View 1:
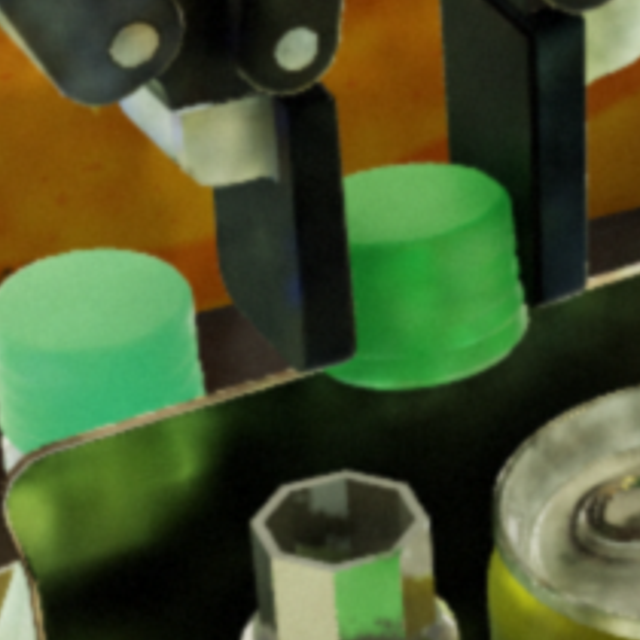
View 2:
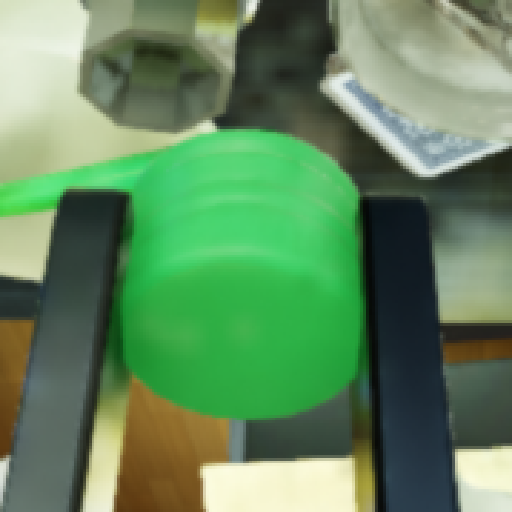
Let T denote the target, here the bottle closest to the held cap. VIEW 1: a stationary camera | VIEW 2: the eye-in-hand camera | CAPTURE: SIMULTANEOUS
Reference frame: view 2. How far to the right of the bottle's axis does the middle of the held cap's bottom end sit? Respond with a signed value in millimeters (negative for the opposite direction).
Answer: 12.2

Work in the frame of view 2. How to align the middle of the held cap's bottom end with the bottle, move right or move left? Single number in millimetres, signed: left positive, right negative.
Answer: 12.2

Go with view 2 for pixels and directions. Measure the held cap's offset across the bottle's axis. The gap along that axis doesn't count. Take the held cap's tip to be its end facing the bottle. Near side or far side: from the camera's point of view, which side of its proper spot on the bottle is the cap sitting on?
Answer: Near side

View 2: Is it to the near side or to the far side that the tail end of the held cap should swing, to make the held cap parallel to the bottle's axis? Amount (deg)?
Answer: far side, 9°

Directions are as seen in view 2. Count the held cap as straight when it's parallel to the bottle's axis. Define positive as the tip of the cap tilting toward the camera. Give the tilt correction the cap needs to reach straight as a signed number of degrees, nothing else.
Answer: 9
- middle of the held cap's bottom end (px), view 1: (417, 347)
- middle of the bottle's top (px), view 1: (339, 520)
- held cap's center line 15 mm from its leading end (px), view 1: (401, 227)
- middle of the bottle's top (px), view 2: (154, 83)
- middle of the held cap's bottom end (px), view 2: (245, 205)
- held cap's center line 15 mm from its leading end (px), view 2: (241, 319)
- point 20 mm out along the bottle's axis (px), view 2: (135, 220)
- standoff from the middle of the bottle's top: 18.6 mm
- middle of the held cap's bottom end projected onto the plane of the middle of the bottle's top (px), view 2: (252, 78)
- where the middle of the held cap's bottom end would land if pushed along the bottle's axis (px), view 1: (427, 481)
